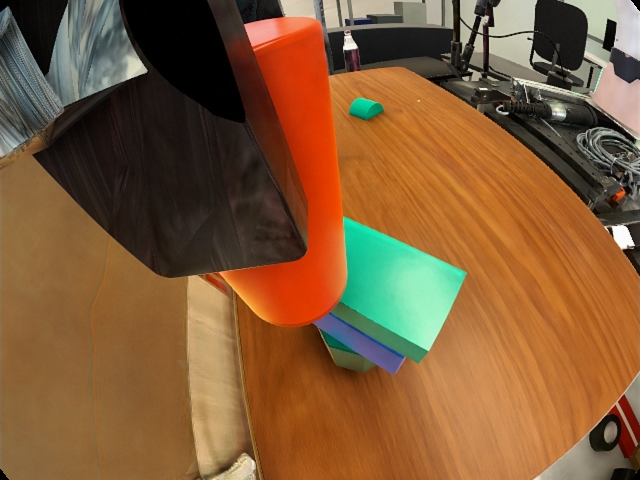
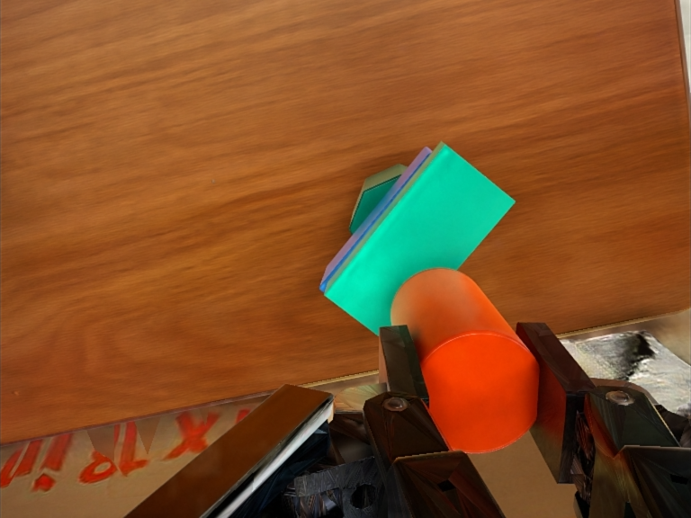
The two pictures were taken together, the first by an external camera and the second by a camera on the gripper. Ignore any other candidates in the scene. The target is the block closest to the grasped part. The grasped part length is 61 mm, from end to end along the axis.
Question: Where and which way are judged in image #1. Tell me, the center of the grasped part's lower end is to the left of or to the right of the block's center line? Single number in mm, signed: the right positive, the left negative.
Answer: -20

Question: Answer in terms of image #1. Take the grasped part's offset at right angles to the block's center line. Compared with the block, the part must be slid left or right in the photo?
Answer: Right

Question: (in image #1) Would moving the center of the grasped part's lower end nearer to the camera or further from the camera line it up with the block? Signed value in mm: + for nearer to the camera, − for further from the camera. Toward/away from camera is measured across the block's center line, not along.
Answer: -4

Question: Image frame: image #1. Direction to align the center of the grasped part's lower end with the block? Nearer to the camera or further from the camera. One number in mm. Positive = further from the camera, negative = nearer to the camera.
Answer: +4

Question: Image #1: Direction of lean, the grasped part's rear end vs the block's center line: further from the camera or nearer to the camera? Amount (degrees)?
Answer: nearer, 3 deg

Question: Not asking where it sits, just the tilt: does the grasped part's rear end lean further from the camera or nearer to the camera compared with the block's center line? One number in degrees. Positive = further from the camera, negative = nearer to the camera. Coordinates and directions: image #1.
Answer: -3
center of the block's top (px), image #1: (360, 263)
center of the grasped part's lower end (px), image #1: (294, 277)
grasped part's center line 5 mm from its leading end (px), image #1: (290, 268)
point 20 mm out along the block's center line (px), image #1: (358, 218)
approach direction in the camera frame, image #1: [0.14, 0.63, 0.77]
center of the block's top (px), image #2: (417, 249)
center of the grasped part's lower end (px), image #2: (438, 313)
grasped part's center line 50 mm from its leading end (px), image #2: (467, 376)
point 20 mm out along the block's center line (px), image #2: (421, 264)
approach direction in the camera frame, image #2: [0.05, -0.24, 0.97]
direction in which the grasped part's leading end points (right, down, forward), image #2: [-0.01, -0.22, 0.98]
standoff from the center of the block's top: 6 mm
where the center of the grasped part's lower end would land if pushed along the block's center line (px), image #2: (436, 307)
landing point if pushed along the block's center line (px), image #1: (298, 287)
